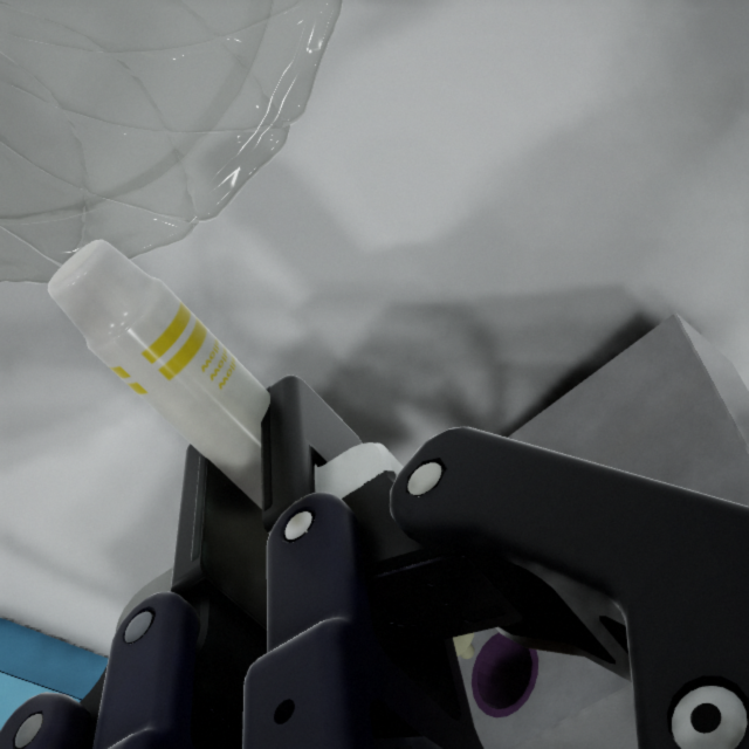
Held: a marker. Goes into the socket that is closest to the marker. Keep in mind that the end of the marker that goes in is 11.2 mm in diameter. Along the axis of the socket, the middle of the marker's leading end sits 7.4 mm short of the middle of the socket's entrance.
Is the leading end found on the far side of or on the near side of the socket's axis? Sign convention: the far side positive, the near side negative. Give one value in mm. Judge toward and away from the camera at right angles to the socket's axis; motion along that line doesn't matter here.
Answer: +3.1
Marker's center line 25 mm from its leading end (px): [403, 588]
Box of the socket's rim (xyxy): [477, 636, 531, 709]
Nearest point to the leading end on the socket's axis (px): [479, 661]
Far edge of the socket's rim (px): [480, 661]
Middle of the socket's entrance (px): [504, 672]
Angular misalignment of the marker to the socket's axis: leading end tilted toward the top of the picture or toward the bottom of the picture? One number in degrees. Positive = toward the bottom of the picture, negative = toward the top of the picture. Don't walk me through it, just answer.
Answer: +14
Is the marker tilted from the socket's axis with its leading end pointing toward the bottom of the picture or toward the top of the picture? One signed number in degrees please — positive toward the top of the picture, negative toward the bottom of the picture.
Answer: -14
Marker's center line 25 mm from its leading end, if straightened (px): [382, 613]
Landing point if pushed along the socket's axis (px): [494, 666]
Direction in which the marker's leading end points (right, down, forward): [0.57, 0.66, 0.48]
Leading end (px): [470, 654]
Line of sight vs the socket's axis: 45°
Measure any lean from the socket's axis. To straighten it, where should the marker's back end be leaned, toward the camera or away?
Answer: It should be leaned away from the camera.
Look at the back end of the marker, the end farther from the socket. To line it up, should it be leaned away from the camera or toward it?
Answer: Away
